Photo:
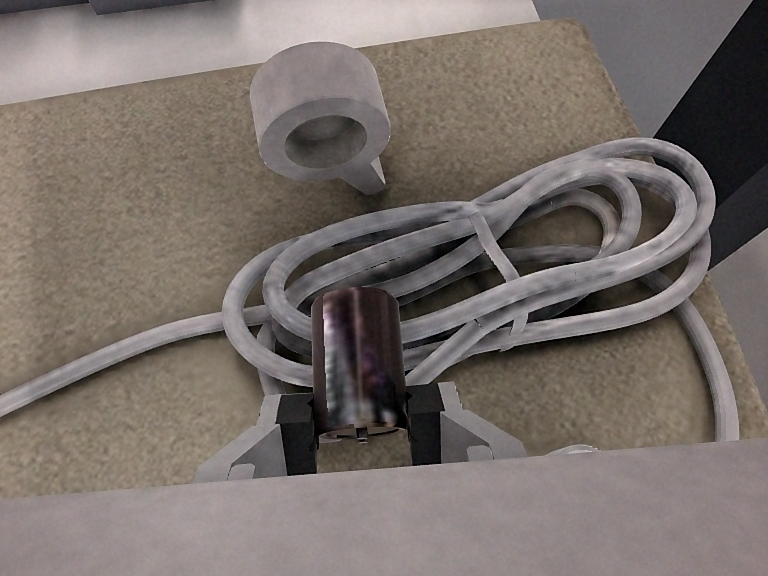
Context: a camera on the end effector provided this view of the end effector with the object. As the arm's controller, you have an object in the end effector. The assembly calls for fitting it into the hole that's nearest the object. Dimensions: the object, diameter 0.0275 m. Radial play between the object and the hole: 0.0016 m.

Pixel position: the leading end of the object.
[354, 301]

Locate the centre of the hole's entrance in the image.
[326, 143]

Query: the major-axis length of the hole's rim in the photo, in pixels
84 px

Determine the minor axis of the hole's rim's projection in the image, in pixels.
51 px

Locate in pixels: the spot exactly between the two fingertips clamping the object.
[361, 405]

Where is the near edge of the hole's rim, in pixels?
[320, 116]

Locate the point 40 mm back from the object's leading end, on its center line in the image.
[362, 430]

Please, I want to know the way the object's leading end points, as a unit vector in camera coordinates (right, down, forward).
[-0.07, -0.93, 0.37]

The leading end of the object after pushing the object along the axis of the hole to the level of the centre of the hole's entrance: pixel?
[318, 135]

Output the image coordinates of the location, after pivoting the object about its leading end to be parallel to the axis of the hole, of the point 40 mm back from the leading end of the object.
[382, 427]

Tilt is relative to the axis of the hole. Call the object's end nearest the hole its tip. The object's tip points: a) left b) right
b

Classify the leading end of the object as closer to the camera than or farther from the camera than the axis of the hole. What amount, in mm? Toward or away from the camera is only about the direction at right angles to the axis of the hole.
closer, 5 mm
